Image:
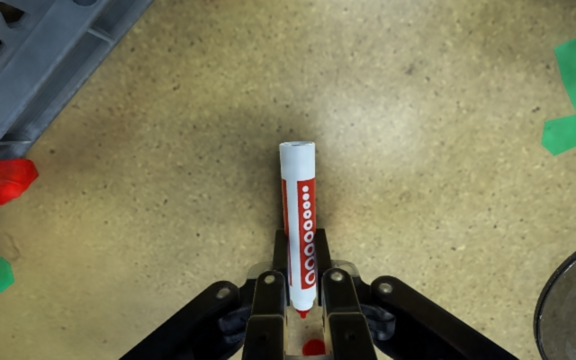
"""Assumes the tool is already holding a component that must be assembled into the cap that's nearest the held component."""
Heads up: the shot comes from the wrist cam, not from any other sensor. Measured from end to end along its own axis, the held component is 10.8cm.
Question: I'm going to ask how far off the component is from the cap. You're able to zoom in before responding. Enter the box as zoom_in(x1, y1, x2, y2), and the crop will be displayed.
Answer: zoom_in(280, 230, 410, 360)
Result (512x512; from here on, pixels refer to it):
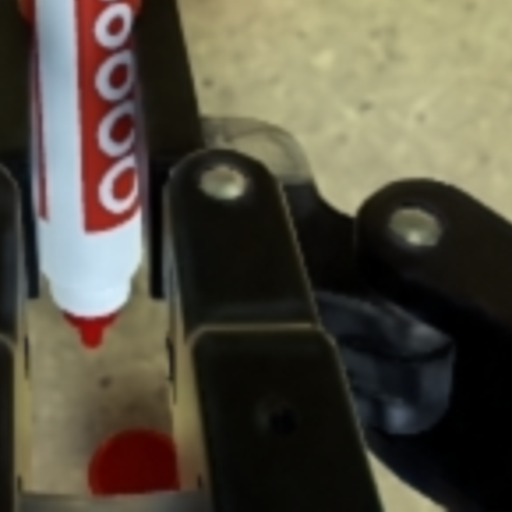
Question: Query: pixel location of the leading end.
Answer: (91, 340)
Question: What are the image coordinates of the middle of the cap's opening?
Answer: (136, 468)
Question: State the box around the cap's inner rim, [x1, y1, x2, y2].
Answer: [97, 434, 177, 505]
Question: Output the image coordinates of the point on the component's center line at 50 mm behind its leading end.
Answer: (81, 55)
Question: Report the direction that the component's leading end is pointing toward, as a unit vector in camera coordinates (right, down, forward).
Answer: [0.05, 0.96, 0.26]
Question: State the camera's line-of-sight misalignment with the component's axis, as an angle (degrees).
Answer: 46°
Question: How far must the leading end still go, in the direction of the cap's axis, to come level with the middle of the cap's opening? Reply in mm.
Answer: 24 mm
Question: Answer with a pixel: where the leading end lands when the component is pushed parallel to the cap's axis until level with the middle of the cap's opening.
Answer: (117, 468)
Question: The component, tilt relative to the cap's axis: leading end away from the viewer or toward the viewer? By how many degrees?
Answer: away, 5°
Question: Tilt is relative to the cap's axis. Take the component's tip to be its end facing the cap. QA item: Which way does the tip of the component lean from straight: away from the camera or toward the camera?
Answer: The tip leans 5° away from the camera.
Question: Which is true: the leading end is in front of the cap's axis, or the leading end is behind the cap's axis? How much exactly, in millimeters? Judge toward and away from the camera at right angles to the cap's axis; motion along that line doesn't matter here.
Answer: behind, 1 mm
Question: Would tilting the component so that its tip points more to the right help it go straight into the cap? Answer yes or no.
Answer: yes
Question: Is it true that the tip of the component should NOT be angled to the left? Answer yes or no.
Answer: yes
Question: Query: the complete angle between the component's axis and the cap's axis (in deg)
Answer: 9°
